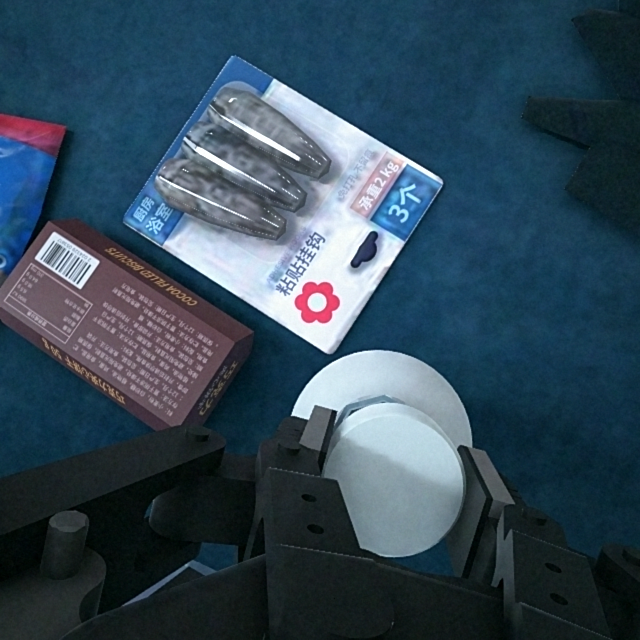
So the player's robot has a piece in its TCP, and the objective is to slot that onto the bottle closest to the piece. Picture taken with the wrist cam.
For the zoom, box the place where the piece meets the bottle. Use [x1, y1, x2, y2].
[240, 340, 540, 640]
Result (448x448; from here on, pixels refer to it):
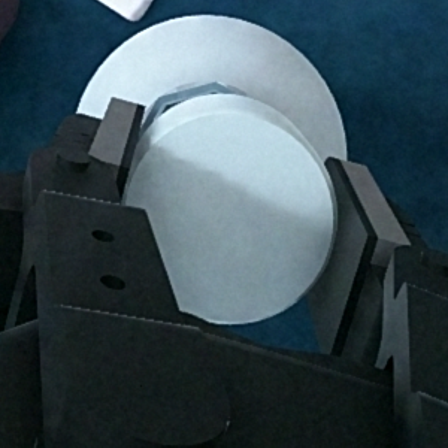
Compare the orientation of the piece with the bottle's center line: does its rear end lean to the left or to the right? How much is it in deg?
right, 1°
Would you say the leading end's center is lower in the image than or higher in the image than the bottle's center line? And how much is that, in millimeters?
lower, 5.3 mm
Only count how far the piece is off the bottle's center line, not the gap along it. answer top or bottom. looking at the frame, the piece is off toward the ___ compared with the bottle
bottom
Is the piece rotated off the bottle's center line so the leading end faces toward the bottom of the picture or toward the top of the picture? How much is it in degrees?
up, 9°
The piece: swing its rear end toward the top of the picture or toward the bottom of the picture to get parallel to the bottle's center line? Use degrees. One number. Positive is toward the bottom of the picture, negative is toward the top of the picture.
-9
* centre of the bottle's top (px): (207, 160)
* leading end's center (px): (222, 191)
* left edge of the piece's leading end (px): (125, 191)
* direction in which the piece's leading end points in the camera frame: [0.07, 0.03, 1.00]
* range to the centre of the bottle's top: 16.9 cm
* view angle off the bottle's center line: 2°
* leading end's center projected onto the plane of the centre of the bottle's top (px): (222, 189)
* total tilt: 9°
